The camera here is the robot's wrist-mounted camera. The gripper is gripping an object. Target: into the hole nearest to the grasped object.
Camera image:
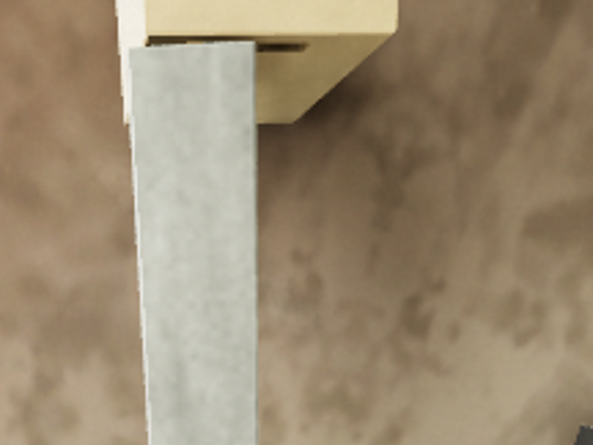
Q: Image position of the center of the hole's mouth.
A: (245, 47)
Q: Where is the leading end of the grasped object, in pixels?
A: (190, 47)
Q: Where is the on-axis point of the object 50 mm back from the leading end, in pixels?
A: (199, 322)
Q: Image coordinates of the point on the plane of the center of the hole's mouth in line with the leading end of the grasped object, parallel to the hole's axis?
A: (190, 37)
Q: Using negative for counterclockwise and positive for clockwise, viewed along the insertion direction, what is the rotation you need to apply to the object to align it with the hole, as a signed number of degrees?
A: +8°
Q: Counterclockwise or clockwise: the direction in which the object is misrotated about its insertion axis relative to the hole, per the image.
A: counterclockwise
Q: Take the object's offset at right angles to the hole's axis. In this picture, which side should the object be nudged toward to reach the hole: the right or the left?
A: It should be nudged toward the right.
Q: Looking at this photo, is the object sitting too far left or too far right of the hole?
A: It's sitting too far left.
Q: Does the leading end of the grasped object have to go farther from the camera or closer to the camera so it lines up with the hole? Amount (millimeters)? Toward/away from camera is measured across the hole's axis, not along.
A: farther, 7 mm
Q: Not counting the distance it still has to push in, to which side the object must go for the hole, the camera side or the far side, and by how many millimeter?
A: To the far side, 7 mm.
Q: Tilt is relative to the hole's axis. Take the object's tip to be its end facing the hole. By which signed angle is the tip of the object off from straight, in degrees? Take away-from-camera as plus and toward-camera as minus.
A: +2°
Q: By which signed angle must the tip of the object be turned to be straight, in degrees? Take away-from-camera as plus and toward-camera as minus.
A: -2°
